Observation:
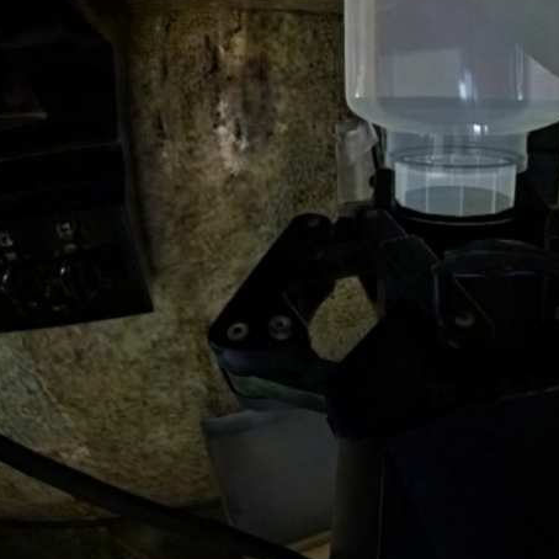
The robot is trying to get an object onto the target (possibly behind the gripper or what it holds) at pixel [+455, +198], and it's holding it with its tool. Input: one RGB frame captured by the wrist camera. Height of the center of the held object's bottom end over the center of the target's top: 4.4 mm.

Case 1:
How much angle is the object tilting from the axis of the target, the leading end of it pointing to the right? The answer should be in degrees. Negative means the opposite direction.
0

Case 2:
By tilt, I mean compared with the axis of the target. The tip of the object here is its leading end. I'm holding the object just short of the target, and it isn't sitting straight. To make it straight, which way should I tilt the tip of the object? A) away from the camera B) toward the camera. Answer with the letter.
B

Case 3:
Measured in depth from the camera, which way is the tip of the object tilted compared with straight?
Away from the camera
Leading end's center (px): x=457, y=208
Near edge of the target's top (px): x=454, y=216
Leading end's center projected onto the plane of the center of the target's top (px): x=457, y=197
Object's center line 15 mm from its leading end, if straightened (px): x=455, y=242
